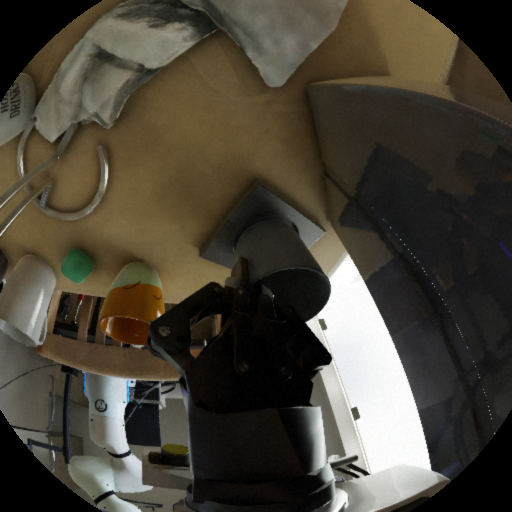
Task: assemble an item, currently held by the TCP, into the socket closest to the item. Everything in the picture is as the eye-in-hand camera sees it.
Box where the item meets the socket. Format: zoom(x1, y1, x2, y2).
zoom(180, 180, 350, 350)
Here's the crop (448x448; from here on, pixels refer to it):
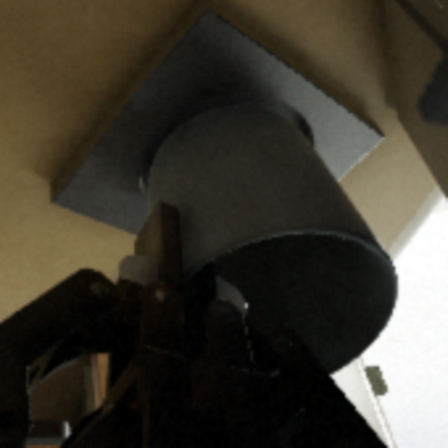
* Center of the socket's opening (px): [229, 168]
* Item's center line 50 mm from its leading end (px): [256, 252]
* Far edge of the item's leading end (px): [252, 238]
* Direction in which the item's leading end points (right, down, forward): [-0.14, -0.59, 0.79]

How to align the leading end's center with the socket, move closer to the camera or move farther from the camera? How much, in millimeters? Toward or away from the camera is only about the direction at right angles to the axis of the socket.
0 mm
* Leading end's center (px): [232, 179]
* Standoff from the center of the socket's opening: 8 mm

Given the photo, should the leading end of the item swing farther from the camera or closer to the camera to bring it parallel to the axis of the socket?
Closer

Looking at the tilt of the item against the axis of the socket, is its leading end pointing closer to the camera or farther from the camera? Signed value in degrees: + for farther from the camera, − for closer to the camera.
9
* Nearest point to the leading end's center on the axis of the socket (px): [233, 179]
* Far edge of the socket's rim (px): [248, 222]
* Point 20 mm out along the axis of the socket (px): [240, 197]
